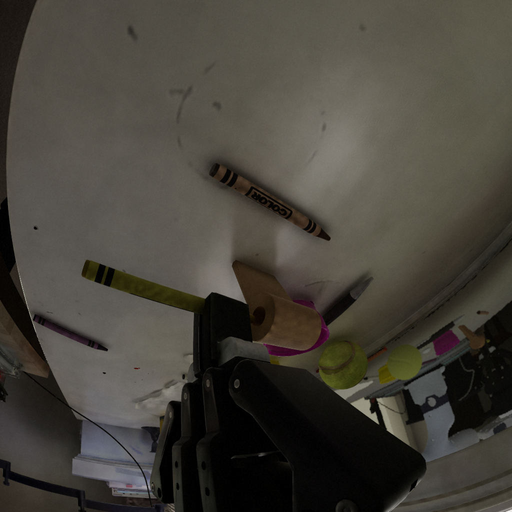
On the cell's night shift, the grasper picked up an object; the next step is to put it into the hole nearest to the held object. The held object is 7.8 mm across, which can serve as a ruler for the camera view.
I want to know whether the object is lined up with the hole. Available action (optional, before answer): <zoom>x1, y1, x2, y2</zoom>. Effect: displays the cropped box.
<zoom>210, 280, 310, 380</zoom>
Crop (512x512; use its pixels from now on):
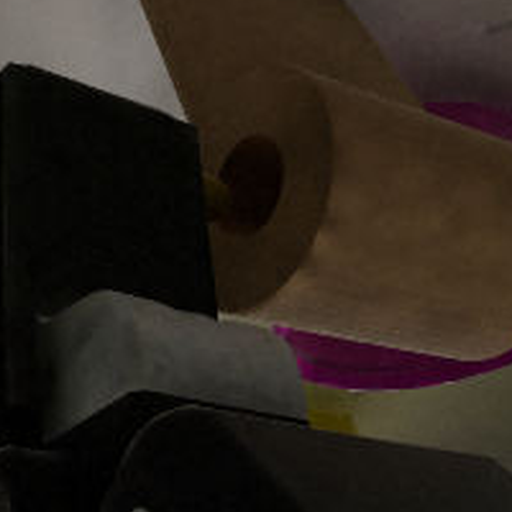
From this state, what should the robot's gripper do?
Shift the object 2.5 mm toward the top of the picture and 2.6 mm nearer to the camera. Then push it straight in.
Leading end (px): [220, 203]
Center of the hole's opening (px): [247, 186]
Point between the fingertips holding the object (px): [53, 136]
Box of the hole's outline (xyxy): [214, 133, 283, 240]
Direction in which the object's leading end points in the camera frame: [0.78, 0.33, 0.53]
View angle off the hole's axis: 53.9°
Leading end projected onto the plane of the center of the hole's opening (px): [227, 205]
